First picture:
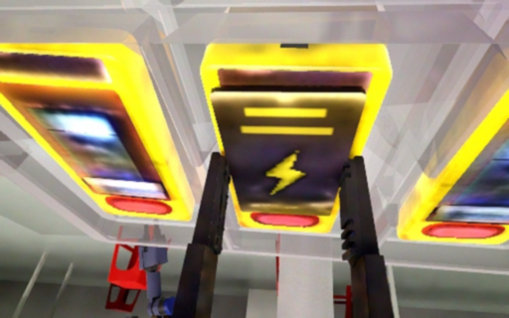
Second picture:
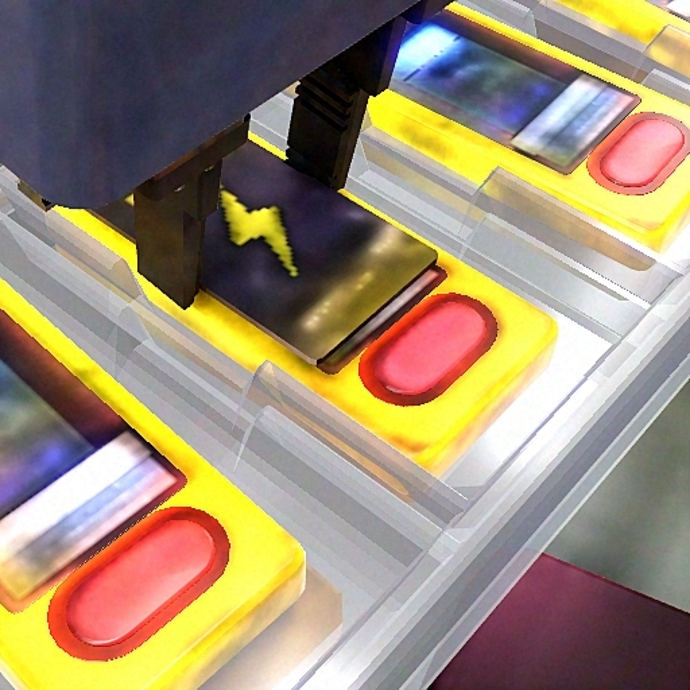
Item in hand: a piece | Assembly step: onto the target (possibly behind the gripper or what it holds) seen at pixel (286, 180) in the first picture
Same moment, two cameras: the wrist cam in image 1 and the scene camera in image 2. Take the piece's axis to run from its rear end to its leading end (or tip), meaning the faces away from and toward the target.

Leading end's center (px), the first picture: (285, 166)
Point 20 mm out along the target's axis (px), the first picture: (284, 220)
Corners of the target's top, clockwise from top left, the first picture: (195, 64), (398, 68), (330, 235), (238, 228)
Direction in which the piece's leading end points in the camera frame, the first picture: [0.09, -0.83, 0.56]
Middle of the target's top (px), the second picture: (290, 254)
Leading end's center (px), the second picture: (246, 225)
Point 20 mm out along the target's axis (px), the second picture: (290, 195)
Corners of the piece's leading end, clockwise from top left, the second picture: (58, 192), (190, 109), (440, 259), (316, 368)
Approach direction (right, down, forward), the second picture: [-0.04, 0.65, 0.76]
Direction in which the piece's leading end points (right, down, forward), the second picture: [-0.05, 0.65, 0.75]
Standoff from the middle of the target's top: 1.5 mm
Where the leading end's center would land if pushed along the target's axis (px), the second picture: (247, 229)
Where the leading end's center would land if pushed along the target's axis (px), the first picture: (285, 163)
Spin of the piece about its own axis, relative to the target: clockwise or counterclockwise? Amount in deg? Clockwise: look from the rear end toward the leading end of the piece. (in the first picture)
Counterclockwise, 1°
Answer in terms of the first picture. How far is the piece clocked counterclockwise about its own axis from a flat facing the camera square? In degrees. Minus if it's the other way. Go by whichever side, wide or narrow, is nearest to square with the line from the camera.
1
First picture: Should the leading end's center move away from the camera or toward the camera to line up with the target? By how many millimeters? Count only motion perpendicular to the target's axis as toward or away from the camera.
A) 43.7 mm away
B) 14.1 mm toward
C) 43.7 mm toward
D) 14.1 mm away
D
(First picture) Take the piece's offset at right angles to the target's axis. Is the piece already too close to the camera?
Yes
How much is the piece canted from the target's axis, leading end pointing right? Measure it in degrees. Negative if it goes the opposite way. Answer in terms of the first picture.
-1
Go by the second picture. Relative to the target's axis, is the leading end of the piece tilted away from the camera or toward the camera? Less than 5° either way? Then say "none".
none
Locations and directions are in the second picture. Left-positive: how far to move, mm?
-10.9 mm
